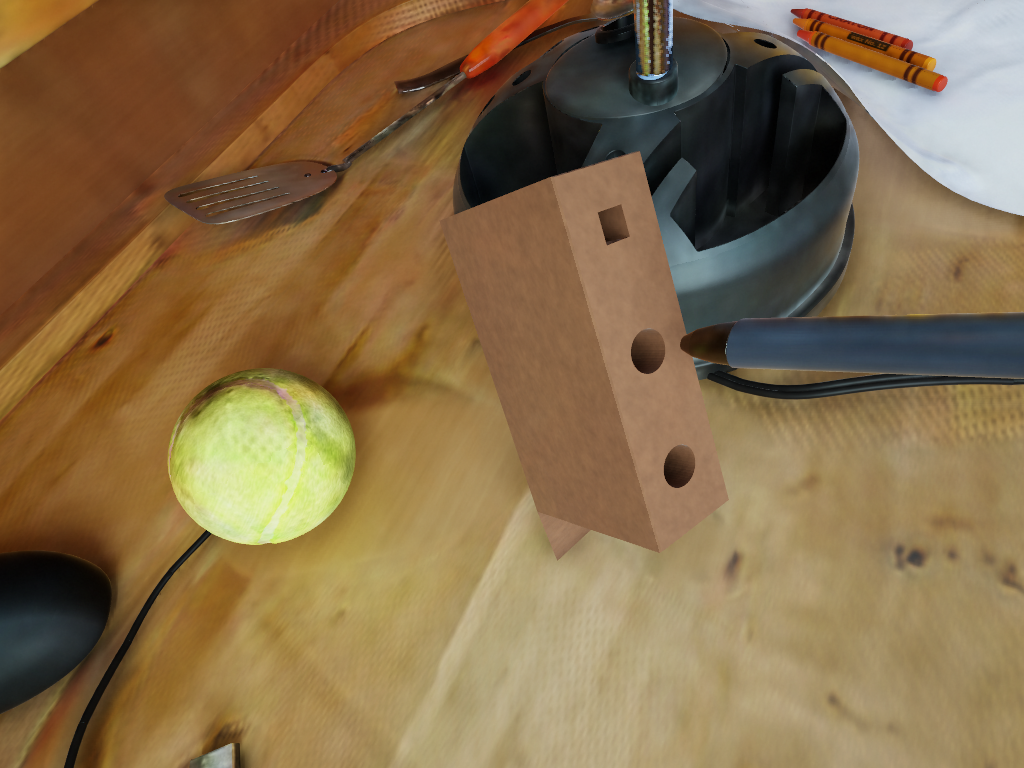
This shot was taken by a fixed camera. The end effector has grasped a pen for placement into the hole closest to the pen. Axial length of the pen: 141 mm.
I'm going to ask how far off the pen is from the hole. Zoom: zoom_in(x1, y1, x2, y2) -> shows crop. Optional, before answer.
zoom_in(580, 200, 890, 510)
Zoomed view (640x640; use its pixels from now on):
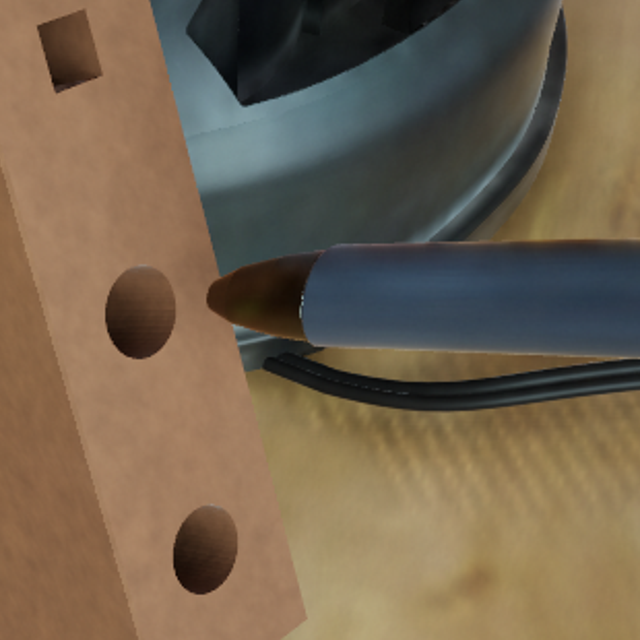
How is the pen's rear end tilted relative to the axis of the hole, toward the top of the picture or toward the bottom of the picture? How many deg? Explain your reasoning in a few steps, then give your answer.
Leading end at [213, 296]
30 mm back along its center line: [526, 298]
If it were straight, that would be at [498, 288]
The difference has a component of 10.4 px toward the bottom of the picture
At about 12.16 px/mm, that's 10.4 / 12.16 = 0.9 mm
Its rear end leans asin(0.9 / 30) = 2° that way, so its leading end points toward the top of the picture
Final answer: 2 degrees down
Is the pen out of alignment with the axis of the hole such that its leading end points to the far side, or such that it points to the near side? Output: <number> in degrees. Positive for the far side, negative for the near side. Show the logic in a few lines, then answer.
If it were straight, the pen would be seen about 48° from end-on
It's seen about 57° from end-on
Its rear end leans 57 - 48 = 9° to the far side, so its leading end points to the near side
Final answer: -9
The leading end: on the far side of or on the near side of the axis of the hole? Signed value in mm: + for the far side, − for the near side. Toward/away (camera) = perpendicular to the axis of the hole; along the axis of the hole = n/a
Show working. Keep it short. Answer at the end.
Leading end at [213, 296], hole at [141, 312]
Gap along the axis ≈ 11.9 mm
Pushed straight in, it lands at [127, 298]
Its miss has a component of 13.6 px to the near side
Scale that way ≈ 6.68 px/mm
Offset = 13.6 / 6.68 = 2.0 mm
Final answer: -2.0
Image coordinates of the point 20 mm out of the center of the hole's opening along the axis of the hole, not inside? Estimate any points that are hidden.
[293, 309]
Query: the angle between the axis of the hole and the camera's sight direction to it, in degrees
45
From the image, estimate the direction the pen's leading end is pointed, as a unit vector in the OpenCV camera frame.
[-0.68, -0.05, 0.74]
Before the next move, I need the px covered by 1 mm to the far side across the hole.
6.6
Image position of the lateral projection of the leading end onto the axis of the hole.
[226, 310]
